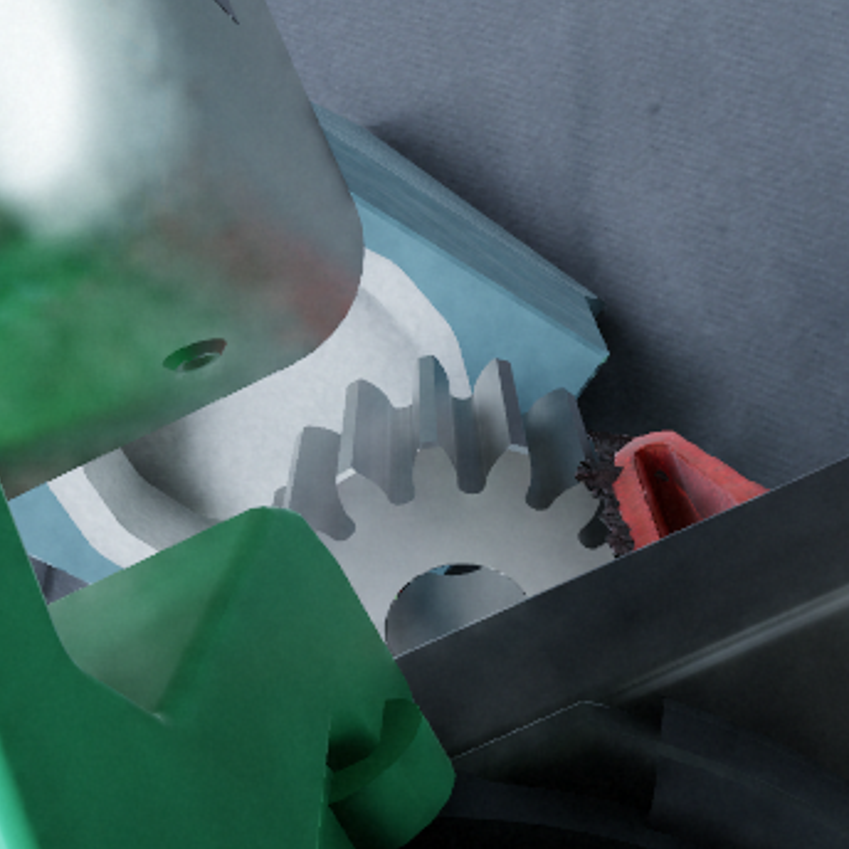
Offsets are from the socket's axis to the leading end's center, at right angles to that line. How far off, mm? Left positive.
-24.4 mm
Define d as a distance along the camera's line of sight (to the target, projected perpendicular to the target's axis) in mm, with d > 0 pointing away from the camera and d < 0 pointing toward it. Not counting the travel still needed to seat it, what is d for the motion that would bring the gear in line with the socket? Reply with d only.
-2.9
